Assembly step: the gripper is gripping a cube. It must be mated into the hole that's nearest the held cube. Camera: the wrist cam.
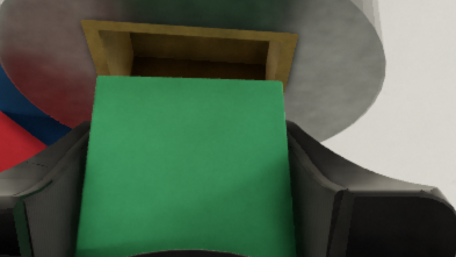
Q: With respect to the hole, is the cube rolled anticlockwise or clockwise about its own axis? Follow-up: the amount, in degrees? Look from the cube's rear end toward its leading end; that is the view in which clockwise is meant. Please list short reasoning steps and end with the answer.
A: Across its leading end, its midline runs from (107, 118) to (269, 123)
Matched to the hole, that would run from (108, 120) to (269, 121)
So it's rolled about 3° clockwise
Final answer: Clockwise, 3°
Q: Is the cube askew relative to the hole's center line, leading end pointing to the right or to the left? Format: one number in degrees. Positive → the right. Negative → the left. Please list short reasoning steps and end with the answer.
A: Leading end at (189, 121)
30 mm back along its center line: (186, 216)
If it were straight, that would be at (179, 216)
The difference has a component of 7.6 px to the right
At about 3.6 px/mm, that's 7.6 / 3.6 = 2.1 mm
Its rear end leans asin(2.1 / 30) = 4° that way, so its leading end points to the left
Final answer: -4
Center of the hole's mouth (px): (191, 85)
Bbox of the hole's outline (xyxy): [97, 29, 281, 128]
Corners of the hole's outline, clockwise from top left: (97, 29), (281, 41), (264, 128), (122, 118)
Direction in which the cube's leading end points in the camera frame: [-0.02, -0.86, 0.51]
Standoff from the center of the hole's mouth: 13.2 mm
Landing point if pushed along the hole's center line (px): (193, 84)
